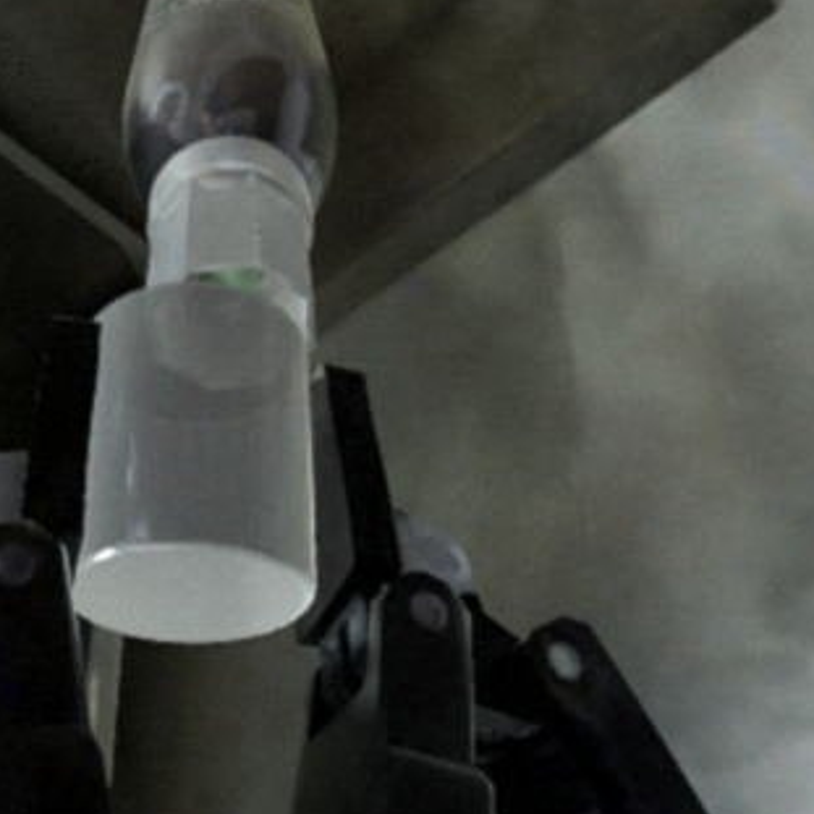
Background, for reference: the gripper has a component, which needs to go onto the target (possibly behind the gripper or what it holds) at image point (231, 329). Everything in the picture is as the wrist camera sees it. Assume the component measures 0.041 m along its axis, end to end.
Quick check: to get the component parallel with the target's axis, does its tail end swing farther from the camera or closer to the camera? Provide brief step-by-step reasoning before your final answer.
If it were straight, the component would be seen about 44° from end-on
It's seen about 50° from end-on
Its tail end leans 50 - 44 = 6° farther from the camera, so its leading end points closer to the camera
=> closer
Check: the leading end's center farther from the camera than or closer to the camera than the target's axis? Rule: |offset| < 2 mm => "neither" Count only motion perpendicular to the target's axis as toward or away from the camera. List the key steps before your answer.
Leading end at (194, 361), target at (231, 329)
Gap along the axis ≈ 9.2 mm
Pushed straight on, it lands at (196, 323)
Its miss has a component of 5.6 px closer to the camera
Scale that way ≈ 4.51 px/mm
Offset = 5.6 / 4.51 = 1.2 mm
=> neither
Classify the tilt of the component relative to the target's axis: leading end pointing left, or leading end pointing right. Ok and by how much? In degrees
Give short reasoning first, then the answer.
Leading end at (194, 361)
30 mm back along its center line: (190, 529)
If it were straight, that would be at (188, 515)
The difference has a component of 1.8 px right
At about 7.36 px/mm, that's 1.8 / 7.36 = 0.2 mm
Its tail end leans asin(0.2 / 30) = 0° that way
=> 0 degrees
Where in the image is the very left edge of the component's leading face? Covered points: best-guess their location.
(82, 360)
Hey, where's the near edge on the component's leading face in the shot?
(193, 280)
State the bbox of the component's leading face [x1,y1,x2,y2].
[82, 281, 306, 425]
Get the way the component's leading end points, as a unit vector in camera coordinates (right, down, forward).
[0.02, -0.79, 0.61]
